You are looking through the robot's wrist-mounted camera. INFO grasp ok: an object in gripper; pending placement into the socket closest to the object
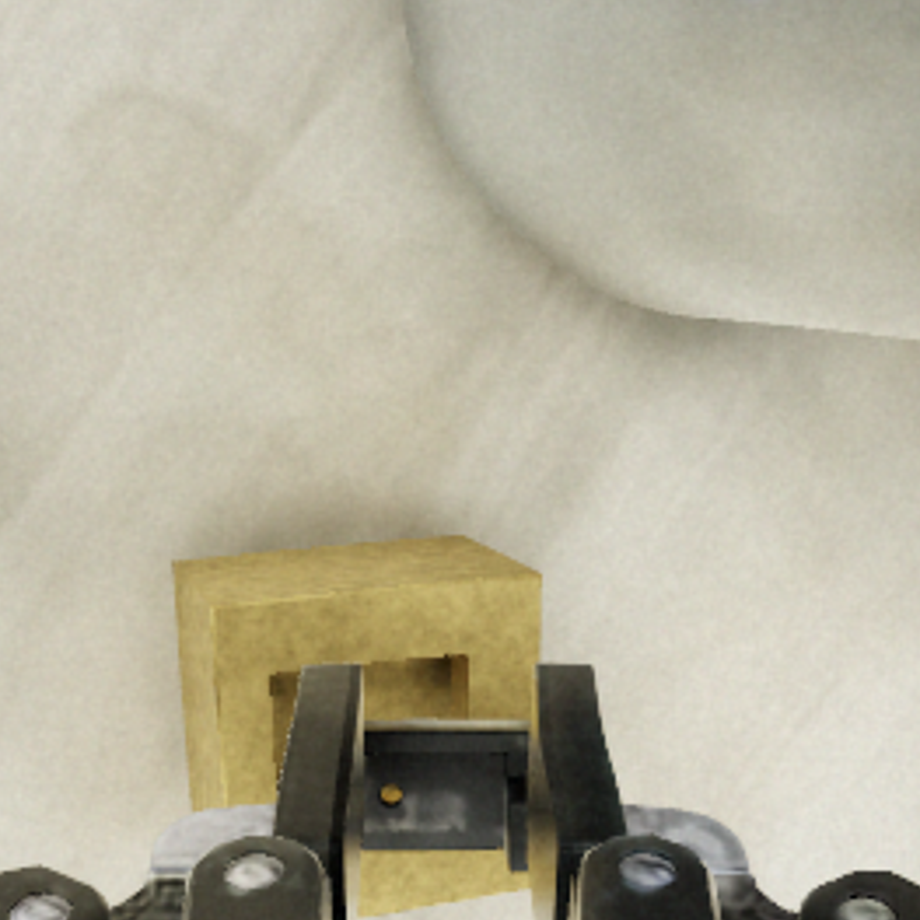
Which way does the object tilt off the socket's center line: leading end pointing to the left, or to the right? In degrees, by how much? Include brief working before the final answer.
Leading end at x=443, y=783
10 mm back along its center line: x=445, y=815
If it were straight, that would be at x=474, y=813
The difference has a component of 27.5 px to the left
At about 8.17 px/mm, that's 27.5 / 8.17 = 3.4 mm
Its back end leans asin(3.4 / 10) = 20° that way, so its leading end points to the right
Answer: right, 20°
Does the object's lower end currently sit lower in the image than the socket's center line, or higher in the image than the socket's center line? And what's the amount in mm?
lower, 2.3 mm
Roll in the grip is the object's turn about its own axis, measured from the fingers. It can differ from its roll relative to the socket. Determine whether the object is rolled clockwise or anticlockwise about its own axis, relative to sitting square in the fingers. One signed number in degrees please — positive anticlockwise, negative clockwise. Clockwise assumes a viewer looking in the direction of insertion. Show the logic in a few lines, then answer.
Across its leading end, its midline runs from x=350, y=785 to x=537, y=782
Square in the fingers, that would run from x=350, y=782 to x=537, y=784
So it's rolled about 2° anticlockwise
Answer: 2
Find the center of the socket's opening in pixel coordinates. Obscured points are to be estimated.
x=374, y=738
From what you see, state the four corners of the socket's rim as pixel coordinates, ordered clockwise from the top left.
x=269, y=674, x=469, y=650, x=469, y=798, x=278, y=826
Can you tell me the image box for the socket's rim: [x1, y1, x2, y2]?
[269, 650, 469, 826]
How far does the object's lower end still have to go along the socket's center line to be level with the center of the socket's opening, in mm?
12.3 mm
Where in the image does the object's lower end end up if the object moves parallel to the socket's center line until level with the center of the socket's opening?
x=410, y=750
